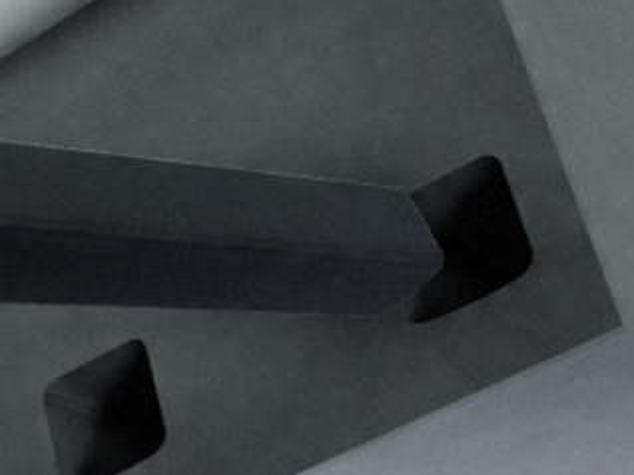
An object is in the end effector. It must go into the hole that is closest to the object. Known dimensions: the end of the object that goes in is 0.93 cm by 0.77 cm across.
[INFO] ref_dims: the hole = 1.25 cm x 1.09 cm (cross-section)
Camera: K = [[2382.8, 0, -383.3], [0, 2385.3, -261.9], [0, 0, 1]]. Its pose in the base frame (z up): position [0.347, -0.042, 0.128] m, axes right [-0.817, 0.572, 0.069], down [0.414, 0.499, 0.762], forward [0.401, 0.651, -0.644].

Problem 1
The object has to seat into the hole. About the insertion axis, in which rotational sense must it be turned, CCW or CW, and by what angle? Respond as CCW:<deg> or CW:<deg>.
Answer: CW:7
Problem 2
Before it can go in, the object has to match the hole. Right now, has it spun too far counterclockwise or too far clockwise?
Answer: counterclockwise
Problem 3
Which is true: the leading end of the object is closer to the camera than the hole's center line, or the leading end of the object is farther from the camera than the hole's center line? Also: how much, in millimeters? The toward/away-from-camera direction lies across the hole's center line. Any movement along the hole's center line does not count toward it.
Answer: 0 mm
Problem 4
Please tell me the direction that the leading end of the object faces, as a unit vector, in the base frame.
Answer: [-0.32, 0.93, -0.20]
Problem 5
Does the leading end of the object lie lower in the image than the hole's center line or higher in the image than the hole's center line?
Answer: Lower
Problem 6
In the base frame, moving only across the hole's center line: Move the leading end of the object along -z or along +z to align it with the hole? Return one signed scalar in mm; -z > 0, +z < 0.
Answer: 2
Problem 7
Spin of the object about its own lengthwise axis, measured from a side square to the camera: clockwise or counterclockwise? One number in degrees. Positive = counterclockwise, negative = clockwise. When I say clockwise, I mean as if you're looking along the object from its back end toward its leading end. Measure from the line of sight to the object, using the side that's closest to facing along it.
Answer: 35
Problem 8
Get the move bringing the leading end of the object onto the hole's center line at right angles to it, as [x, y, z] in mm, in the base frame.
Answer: [-2.1, -0.6, -1.9]
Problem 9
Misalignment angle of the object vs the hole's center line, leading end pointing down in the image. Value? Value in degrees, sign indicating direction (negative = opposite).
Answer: -11
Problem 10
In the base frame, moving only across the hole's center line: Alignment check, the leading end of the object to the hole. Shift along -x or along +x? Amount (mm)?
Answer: 2 mm -x
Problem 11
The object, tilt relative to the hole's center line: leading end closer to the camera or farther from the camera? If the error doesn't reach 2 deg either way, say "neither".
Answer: Farther
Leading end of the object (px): [390, 253]
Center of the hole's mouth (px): [452, 241]
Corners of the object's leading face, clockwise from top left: [328, 241], [406, 182], [455, 266], [374, 324]
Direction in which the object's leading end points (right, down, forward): [0.78, 0.18, 0.60]
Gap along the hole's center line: 6 mm
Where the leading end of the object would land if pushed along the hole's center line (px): [436, 273]
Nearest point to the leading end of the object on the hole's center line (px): [406, 220]
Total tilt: 12 deg
